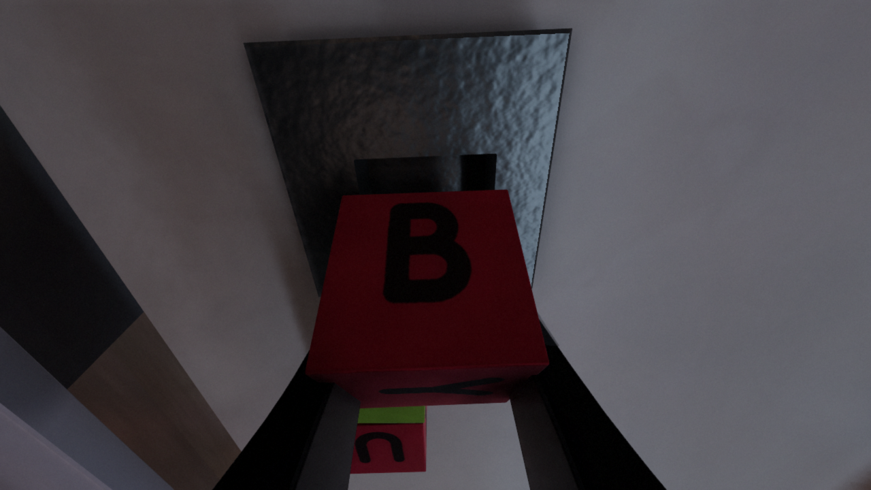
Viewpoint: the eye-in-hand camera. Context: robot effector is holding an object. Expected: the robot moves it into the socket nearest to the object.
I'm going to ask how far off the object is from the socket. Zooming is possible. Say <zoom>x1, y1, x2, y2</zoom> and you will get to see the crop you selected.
<zoom>250, 80, 660, 490</zoom>
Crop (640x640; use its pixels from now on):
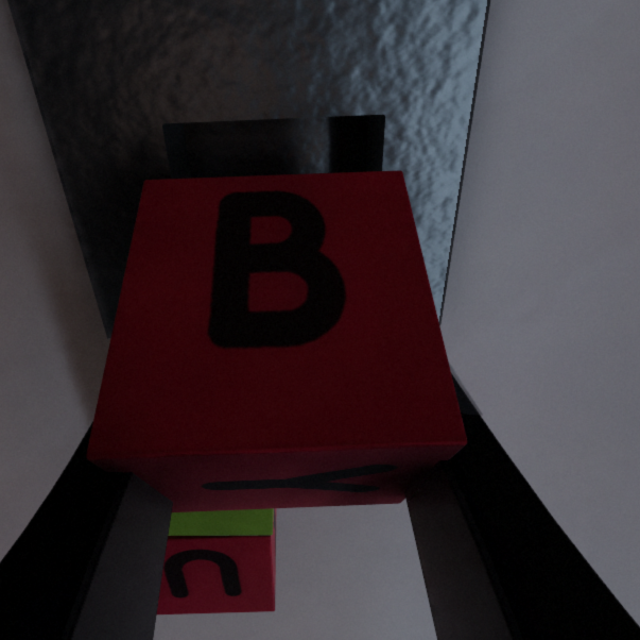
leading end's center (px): [278, 250]
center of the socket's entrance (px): [279, 219]
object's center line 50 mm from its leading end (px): [283, 480]
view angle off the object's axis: 53°
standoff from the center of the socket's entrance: 11.5 mm
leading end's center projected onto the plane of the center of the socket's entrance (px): [278, 228]
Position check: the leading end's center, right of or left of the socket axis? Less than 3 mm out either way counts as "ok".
ok
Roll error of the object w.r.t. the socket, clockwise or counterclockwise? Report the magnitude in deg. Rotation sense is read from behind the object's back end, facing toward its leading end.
0°
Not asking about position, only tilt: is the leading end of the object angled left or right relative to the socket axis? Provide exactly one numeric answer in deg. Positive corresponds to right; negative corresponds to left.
-1
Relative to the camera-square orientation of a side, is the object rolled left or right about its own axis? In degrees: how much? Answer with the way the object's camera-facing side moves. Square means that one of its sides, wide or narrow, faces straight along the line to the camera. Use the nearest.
left, 1°
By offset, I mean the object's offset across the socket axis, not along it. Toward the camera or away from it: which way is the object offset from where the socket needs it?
Away
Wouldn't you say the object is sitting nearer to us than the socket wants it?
No
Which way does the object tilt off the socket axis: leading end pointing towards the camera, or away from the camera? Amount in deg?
towards, 24°
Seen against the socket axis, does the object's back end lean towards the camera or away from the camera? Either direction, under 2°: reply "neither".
away
